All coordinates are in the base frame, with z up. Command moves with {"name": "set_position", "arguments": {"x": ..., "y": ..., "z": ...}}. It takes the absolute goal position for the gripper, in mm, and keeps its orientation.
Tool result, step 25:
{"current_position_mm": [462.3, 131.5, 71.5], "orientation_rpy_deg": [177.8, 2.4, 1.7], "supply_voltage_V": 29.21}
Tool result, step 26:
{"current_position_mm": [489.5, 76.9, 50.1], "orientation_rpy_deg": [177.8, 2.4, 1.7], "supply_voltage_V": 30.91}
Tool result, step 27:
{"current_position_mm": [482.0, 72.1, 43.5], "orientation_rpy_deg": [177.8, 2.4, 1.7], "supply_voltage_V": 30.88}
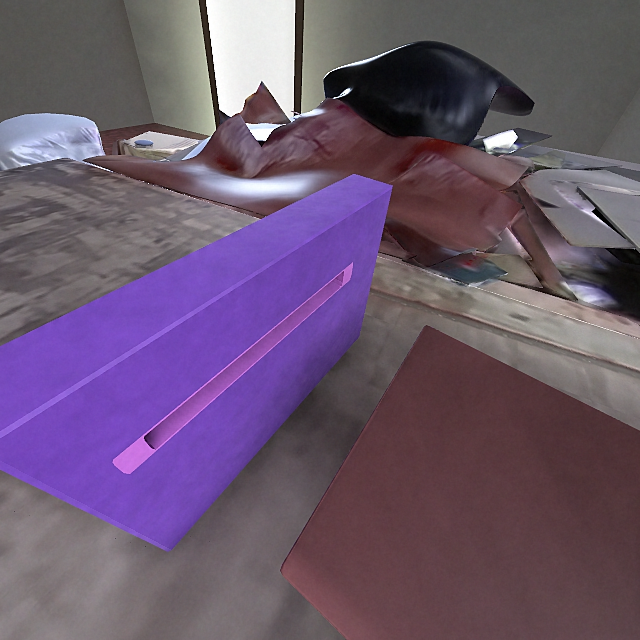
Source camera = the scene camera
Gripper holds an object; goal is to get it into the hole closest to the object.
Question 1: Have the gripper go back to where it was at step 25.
{"name": "set_position", "arguments": {"x": 462.3, "y": 131.5, "z": 71.5}}
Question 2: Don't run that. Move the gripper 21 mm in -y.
{"name": "set_position", "arguments": {"x": 482.0, "y": 51.1, "z": 43.5}}
